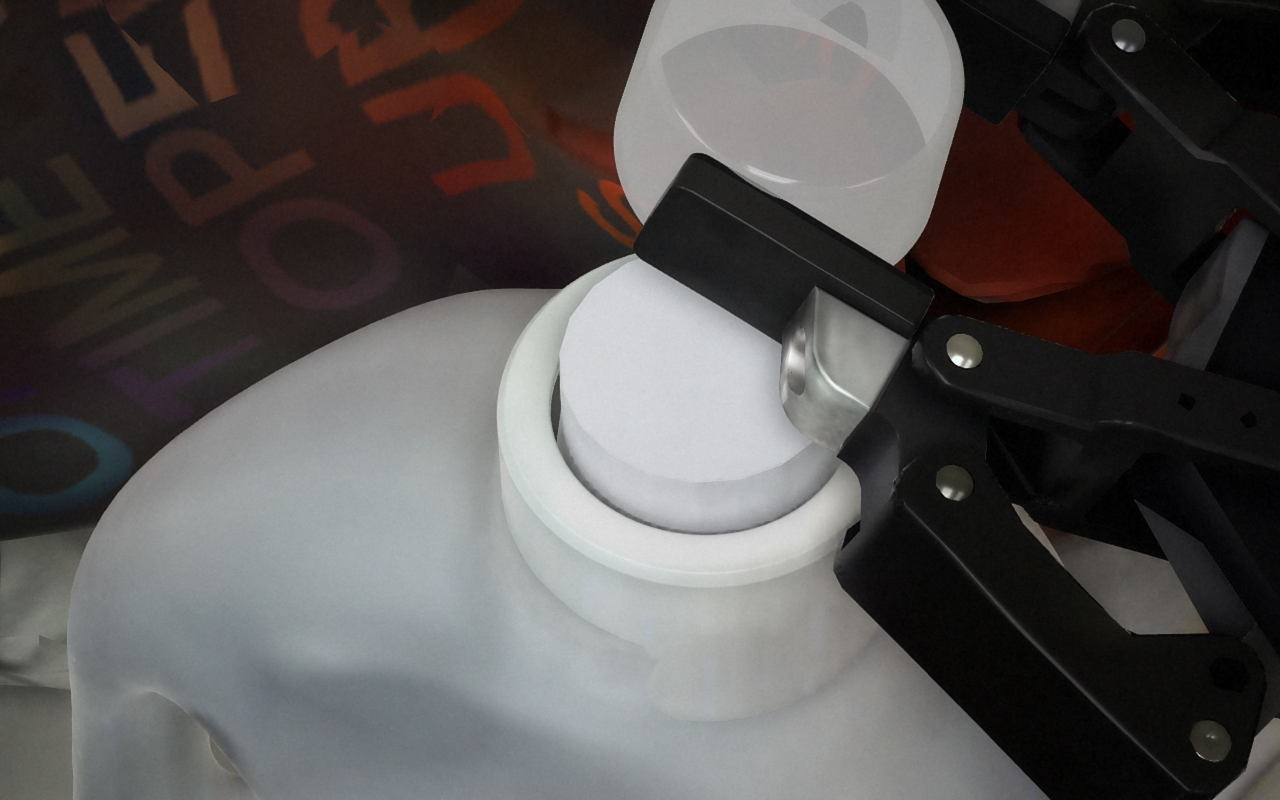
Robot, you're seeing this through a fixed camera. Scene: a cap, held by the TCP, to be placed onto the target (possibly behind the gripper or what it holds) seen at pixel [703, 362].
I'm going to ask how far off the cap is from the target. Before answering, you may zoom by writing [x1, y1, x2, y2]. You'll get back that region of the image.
[420, 0, 1180, 760]
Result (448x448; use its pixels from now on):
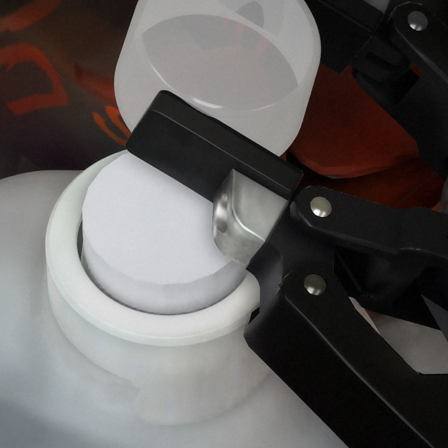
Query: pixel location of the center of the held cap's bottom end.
[209, 92]
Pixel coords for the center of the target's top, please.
[167, 213]
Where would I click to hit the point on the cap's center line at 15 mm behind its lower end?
[220, 58]
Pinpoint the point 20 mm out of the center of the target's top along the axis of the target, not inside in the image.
[168, 164]
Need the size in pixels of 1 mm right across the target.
4.2
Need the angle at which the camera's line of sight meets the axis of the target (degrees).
35°
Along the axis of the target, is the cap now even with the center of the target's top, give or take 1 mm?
no
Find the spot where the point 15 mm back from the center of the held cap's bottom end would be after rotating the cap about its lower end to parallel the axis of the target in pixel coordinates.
[211, 53]
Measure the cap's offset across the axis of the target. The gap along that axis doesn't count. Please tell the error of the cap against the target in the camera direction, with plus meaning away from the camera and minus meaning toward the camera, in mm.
+24.3 mm
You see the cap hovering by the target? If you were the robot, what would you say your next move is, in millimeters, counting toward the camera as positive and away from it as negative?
+24.3 mm
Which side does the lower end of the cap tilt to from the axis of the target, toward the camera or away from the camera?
away
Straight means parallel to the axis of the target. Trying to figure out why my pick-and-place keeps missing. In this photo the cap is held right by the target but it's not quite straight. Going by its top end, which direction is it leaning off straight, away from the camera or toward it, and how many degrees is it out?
Toward the camera, 5°
